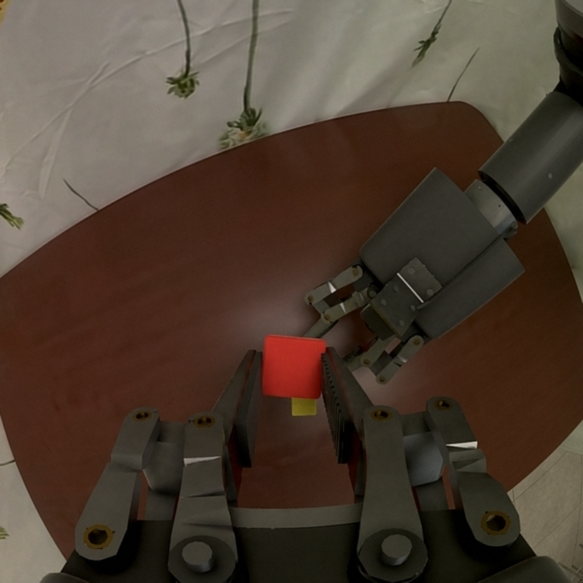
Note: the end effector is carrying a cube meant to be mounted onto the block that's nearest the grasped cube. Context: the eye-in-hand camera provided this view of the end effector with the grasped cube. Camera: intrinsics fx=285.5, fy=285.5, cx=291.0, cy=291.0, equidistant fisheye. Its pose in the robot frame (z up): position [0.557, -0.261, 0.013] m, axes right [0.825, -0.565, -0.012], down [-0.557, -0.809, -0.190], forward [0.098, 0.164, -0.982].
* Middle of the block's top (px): (303, 391)
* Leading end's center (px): (292, 364)
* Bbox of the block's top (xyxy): [290, 365, 316, 416]
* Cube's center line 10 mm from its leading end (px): (292, 366)
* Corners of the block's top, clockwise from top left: (290, 366), (315, 365), (316, 415), (291, 416)
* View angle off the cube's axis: 7°
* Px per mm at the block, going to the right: 1.8
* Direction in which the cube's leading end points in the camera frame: [0.00, 0.13, 0.99]
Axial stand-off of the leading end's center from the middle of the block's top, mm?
Unclear when looking along the axis: roughly 0 to 11 mm. A look from the side would help.
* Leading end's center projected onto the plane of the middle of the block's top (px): (292, 364)
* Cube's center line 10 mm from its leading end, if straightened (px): (292, 365)
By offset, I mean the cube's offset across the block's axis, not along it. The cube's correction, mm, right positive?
6 mm
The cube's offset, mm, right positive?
-6 mm
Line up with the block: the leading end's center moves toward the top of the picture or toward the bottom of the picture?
Down
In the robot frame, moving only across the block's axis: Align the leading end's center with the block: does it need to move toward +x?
No
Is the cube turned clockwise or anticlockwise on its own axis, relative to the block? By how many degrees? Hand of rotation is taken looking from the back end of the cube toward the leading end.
Clockwise, 7°
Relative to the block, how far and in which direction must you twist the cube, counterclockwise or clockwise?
Twist it 7° counterclockwise.
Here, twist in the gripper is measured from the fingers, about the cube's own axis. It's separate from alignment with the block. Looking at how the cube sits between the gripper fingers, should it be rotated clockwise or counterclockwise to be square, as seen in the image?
Counterclockwise
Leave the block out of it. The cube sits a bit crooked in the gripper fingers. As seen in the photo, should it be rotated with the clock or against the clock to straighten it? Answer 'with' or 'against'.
against
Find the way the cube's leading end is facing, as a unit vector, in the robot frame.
[0.02, 0.06, -1.00]
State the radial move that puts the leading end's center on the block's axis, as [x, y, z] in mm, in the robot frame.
[-3.7, -15.6, 0.0]
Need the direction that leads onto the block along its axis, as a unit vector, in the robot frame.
[0.00, 0.00, -1.00]
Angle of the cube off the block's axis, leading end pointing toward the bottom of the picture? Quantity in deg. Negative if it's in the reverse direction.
-3
